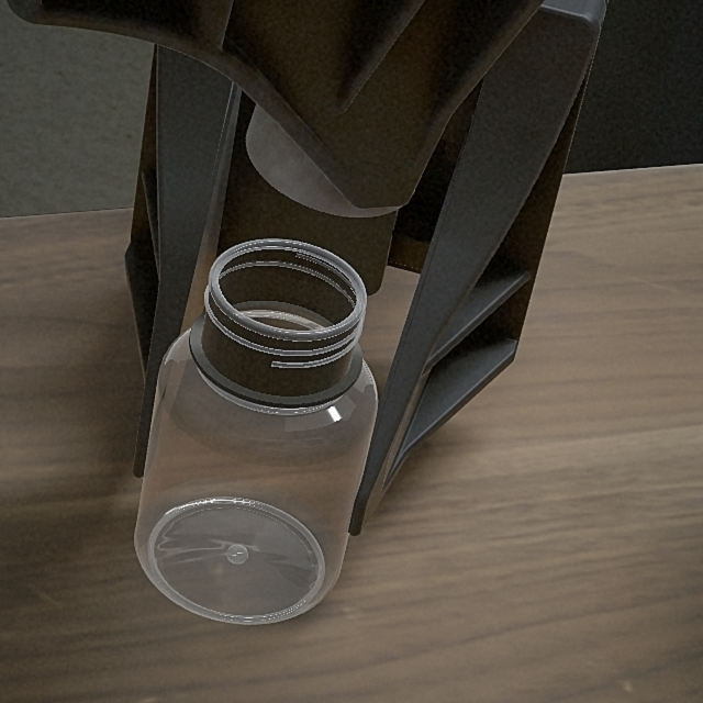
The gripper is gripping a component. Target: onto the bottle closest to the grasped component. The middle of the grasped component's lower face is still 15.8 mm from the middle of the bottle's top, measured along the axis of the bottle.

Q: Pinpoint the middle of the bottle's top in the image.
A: (288, 284)
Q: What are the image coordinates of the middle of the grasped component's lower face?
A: (331, 159)
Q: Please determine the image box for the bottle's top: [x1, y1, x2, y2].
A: [209, 236, 367, 334]
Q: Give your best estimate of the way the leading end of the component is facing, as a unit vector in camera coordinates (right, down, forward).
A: [-0.28, 0.73, 0.63]
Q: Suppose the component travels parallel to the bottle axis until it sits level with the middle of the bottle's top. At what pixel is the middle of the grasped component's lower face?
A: (319, 220)
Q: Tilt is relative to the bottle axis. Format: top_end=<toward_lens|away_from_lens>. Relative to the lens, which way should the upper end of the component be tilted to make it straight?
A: top_end=away_from_lens
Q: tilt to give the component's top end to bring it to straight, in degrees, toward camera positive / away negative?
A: -2°
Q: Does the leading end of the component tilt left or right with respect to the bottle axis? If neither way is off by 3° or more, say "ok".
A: left
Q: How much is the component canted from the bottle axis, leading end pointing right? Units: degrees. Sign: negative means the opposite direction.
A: -6
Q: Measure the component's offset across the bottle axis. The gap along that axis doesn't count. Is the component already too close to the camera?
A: No
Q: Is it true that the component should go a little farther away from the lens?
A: No
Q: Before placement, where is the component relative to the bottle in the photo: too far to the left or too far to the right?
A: It's too far to the right.
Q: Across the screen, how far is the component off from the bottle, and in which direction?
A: 3.6 mm to the right
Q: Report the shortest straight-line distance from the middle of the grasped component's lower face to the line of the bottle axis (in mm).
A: 25.0 mm
